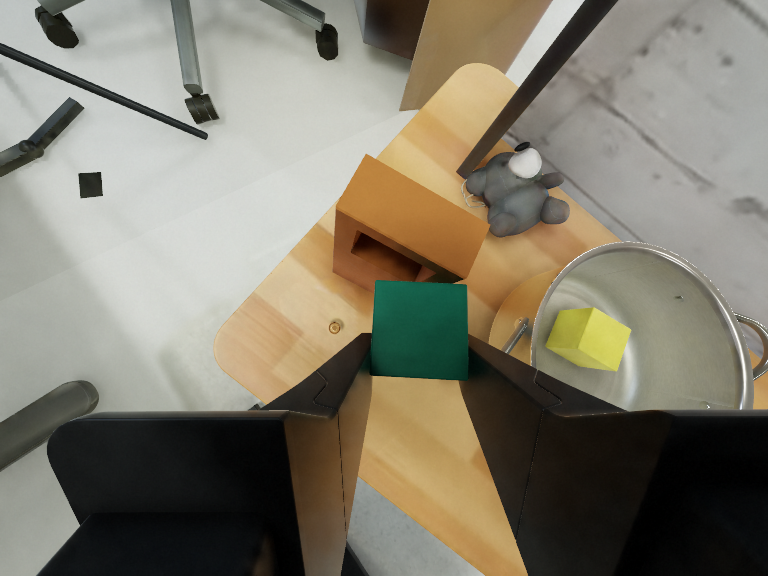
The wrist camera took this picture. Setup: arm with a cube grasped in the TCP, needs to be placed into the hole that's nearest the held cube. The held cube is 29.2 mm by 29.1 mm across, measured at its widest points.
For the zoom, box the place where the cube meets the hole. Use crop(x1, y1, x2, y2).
crop(310, 140, 660, 490)
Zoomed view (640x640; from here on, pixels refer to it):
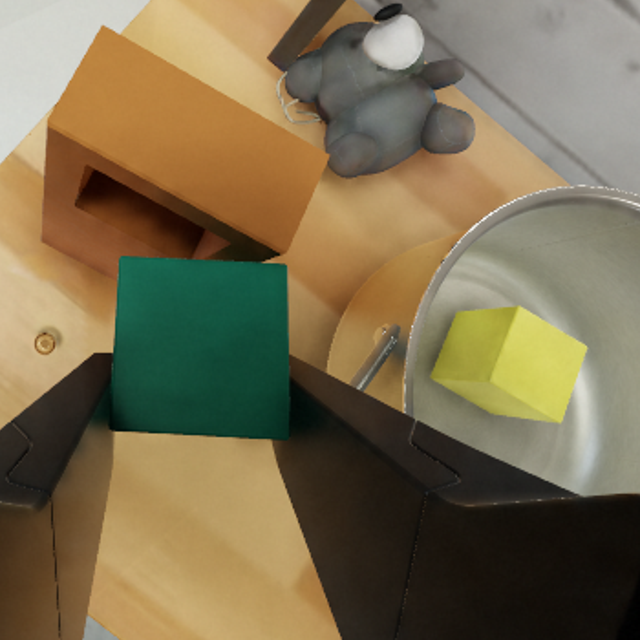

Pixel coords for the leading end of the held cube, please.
(195, 277)

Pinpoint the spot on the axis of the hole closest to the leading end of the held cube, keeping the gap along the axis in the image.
(129, 251)

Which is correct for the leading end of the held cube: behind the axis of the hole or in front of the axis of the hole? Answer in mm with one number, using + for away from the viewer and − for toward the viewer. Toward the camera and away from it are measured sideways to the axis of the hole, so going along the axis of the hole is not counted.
-5.1

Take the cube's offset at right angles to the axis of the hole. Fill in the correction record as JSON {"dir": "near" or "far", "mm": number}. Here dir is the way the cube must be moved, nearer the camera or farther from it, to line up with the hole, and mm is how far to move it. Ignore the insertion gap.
{"dir": "far", "mm": 5.1}

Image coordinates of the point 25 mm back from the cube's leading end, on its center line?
(191, 407)

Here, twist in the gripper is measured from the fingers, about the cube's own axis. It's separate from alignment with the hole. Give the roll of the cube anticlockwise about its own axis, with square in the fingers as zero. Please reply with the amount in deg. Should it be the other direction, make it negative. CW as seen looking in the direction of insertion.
0

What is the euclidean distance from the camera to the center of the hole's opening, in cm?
11.5 cm

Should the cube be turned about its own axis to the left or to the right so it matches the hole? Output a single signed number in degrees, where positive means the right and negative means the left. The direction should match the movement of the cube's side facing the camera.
12

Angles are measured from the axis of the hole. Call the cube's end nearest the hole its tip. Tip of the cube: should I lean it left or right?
Right.

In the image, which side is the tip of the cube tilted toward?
Left

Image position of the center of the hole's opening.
(144, 222)

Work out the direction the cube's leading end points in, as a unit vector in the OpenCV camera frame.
[0.05, -0.97, 0.24]

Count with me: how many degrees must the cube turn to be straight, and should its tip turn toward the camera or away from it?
2 degrees, toward the camera.

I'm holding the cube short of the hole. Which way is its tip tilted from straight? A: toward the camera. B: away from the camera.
B

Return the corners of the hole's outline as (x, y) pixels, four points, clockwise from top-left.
(85, 163), (232, 243), (187, 266), (74, 205)

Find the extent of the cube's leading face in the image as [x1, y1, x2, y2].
[118, 254, 288, 295]
